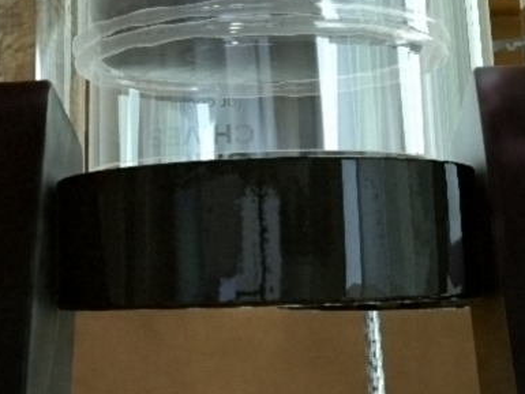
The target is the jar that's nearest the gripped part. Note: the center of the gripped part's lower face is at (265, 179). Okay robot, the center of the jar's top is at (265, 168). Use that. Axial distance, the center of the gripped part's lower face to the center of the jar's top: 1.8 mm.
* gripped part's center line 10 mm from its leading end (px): (268, 277)
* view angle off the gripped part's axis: 85°
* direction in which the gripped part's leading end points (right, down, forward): [-0.03, -0.95, 0.30]
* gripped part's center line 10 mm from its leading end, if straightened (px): (268, 277)
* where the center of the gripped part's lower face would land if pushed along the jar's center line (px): (264, 161)

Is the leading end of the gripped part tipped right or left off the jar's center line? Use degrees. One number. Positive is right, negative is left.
0

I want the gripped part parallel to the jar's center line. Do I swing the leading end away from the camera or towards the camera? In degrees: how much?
0°

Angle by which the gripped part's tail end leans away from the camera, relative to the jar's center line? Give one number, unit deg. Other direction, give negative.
0

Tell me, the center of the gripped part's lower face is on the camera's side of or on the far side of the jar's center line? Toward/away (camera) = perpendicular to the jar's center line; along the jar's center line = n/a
camera's side

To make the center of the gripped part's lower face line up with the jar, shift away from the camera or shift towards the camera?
away
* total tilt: 0°
